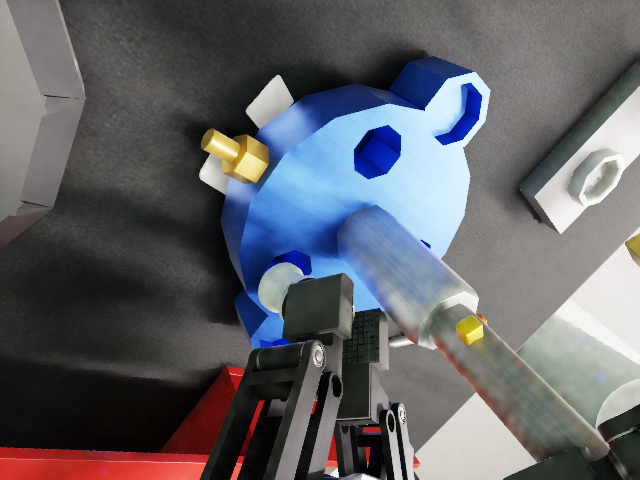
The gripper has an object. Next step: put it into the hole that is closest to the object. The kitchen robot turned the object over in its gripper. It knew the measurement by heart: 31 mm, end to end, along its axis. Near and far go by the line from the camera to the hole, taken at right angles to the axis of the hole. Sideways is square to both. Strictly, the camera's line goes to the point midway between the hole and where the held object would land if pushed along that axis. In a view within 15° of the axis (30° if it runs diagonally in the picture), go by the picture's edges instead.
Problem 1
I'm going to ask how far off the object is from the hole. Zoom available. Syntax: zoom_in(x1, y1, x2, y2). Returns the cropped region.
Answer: zoom_in(190, 220, 350, 380)
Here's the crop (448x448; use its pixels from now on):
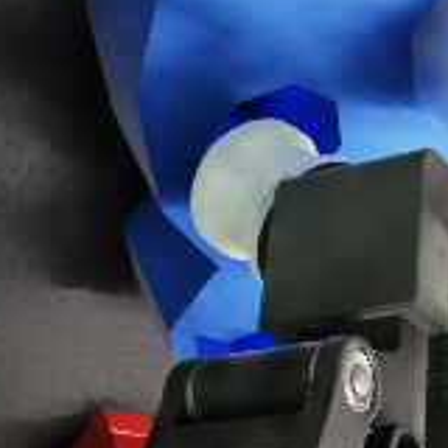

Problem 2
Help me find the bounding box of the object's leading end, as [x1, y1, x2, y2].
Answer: [184, 114, 301, 244]

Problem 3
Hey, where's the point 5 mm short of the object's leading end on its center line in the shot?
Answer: (267, 195)

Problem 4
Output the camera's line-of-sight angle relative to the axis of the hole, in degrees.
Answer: 44.3 degrees

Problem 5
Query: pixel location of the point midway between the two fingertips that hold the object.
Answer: (427, 234)

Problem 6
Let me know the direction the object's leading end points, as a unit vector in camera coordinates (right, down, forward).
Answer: [-0.63, -0.32, 0.70]

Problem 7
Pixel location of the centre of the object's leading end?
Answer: (245, 180)

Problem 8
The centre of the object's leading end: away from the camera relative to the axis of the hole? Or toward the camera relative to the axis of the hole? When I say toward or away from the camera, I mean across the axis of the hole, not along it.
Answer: Toward

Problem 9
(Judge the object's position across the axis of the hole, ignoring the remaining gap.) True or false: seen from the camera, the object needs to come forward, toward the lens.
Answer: False

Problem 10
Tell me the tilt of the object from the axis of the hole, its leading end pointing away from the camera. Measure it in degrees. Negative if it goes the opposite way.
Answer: 3.8

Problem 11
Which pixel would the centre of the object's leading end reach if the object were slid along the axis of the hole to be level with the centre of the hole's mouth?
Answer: (231, 157)

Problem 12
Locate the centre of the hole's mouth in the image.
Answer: (275, 146)
